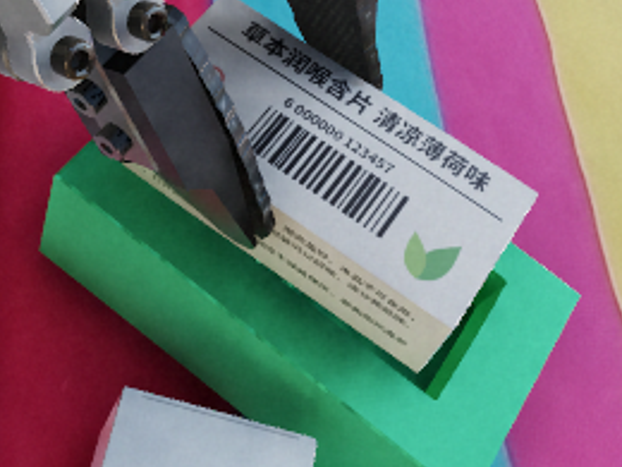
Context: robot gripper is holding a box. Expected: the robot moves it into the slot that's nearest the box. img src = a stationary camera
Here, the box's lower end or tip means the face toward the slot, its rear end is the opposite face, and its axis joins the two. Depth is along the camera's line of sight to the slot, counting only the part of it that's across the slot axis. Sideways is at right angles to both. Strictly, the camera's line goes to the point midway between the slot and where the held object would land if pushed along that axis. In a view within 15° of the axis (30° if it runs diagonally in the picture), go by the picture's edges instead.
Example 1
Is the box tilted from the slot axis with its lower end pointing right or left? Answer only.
right

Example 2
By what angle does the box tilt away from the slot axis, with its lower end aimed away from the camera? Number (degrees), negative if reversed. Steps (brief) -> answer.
Lower end at [309, 206]
20 mm back along its center line: [324, 161]
If it were straight, that would be at [340, 162]
The difference has a component of 8.2 px towards the camera
At about 4.34 px/mm, that's 8.2 / 4.34 = 1.9 mm
Its rear end leans asin(1.9 / 20) = 5° that way, so its lower end points away from the camera
Final answer: 5

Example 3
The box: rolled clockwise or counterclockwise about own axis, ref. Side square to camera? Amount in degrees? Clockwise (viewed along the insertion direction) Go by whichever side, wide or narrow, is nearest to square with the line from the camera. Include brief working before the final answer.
Across its lower end, its midline runs from [170, 111] to [459, 309]
Square to the camera, that would run from [143, 151] to [478, 262]
So it's rolled about 18° clockwise
Final answer: clockwise, 18°
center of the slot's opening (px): [334, 230]
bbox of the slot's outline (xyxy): [148, 77, 509, 403]
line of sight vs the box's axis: 27°
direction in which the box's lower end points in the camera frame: [-0.13, 0.51, 0.85]
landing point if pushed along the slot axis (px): [300, 219]
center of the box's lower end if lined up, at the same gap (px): [343, 217]
